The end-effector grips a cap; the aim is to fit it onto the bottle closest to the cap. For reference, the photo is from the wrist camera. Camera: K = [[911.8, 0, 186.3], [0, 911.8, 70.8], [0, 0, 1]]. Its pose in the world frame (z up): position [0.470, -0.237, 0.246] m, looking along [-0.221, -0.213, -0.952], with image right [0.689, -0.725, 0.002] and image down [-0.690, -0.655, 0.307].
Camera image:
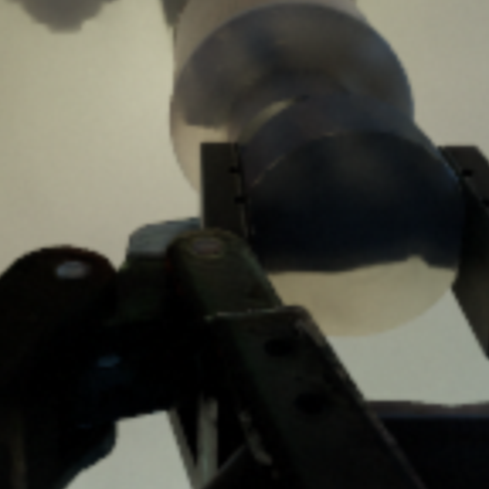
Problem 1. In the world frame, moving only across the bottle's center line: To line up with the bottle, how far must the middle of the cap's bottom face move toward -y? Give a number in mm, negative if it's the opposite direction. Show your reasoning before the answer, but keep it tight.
Move to the right ≈ -4.3 mm, along [0.89, -0.45, 0.00]
Move away from the viewer ≈ 1.6 mm, along [-0.45, -0.89, 0.00]
y: -4.3 × -0.45 + 1.6 × -0.89 = 0.5 mm
Answer: -0.5
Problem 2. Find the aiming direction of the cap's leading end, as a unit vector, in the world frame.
[0.02, 0.01, -1.00]
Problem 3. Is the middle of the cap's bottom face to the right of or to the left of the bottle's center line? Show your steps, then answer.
Leading end at (336, 188), bottle at (305, 167)
Gap along the axis ≈ 16.2 mm
Pushed straight on, it lands at (323, 154)
Its miss has a component of 21.2 px to the right
Scale that way ≈ 4.91 px/mm
Offset = 21.2 / 4.91 = 4.3 mm
Answer: Right
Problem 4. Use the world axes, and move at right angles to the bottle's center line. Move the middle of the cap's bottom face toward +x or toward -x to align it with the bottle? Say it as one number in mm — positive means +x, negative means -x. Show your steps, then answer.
Move to the right ≈ -4.3 mm, along [0.89, -0.45, 0.00]
Move away from the viewer ≈ 1.6 mm, along [-0.45, -0.89, 0.00]
x: -4.3 × 0.89 + 1.6 × -0.45 = -4.5 mm
Answer: -4.5
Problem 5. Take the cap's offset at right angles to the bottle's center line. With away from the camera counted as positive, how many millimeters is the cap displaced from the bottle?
-1.6 mm
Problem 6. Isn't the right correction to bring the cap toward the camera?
No
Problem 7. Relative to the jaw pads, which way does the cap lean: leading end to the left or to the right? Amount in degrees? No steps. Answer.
0°
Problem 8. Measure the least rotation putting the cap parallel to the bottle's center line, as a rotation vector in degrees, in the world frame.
[-1, 1, 0]
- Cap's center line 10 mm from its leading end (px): (344, 213)
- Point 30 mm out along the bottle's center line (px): (327, 238)
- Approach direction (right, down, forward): [0.00, -0.31, 0.95]
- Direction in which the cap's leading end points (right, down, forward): [0.00, -0.33, 0.95]
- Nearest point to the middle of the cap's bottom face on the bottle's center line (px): (316, 202)
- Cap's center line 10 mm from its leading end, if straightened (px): (345, 212)
